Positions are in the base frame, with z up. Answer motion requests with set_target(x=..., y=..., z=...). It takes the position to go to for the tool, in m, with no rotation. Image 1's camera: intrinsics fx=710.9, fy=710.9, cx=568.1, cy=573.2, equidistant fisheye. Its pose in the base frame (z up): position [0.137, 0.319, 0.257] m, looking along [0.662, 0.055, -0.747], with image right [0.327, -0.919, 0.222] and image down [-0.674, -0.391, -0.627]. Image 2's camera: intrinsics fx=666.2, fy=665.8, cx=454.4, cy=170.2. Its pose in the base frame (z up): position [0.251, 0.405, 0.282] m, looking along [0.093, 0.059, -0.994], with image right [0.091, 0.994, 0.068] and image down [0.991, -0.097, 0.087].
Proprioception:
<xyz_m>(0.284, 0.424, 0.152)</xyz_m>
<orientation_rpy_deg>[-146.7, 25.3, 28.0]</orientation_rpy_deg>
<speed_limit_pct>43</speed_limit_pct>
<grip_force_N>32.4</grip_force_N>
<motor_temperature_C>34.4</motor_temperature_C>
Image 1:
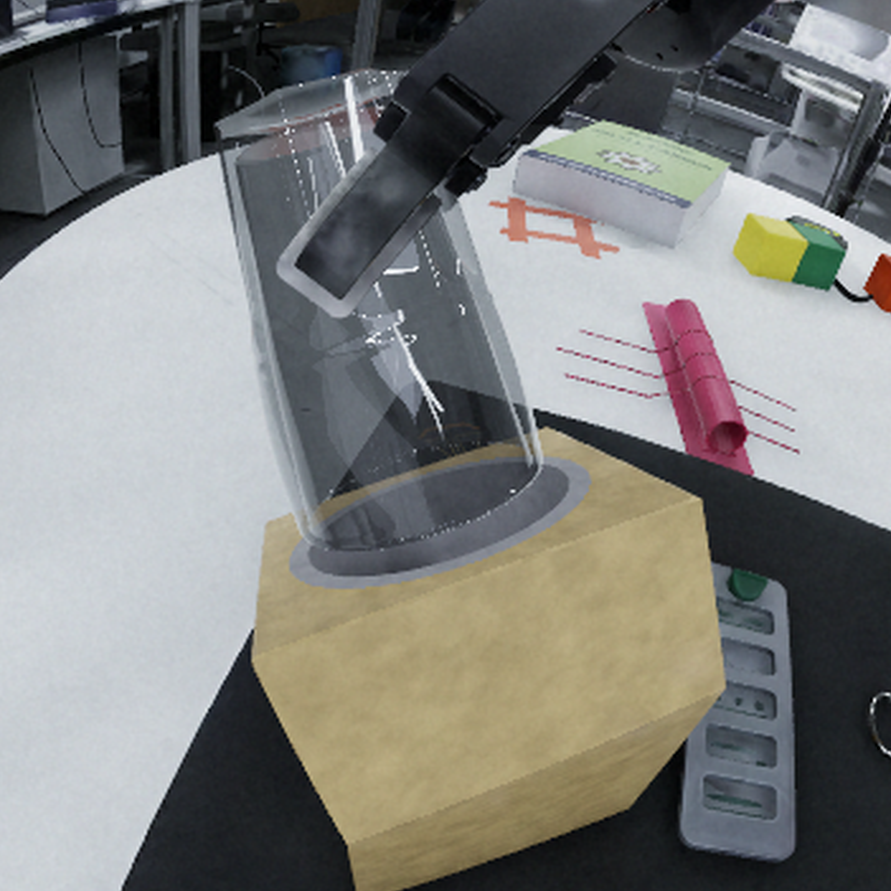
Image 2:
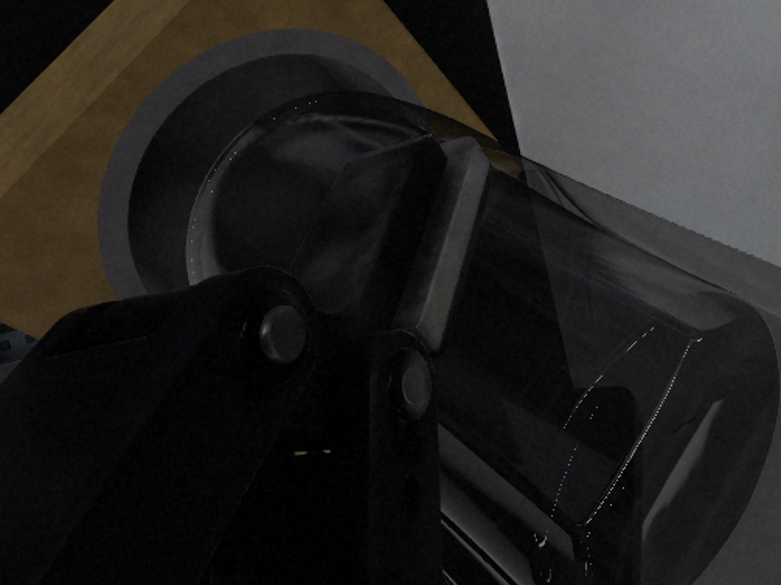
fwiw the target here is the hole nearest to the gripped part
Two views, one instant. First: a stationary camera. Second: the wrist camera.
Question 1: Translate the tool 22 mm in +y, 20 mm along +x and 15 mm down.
set_target(x=0.304, y=0.446, z=0.137)
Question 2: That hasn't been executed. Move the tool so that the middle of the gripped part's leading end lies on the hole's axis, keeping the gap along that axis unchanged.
set_target(x=0.276, y=0.416, z=0.159)
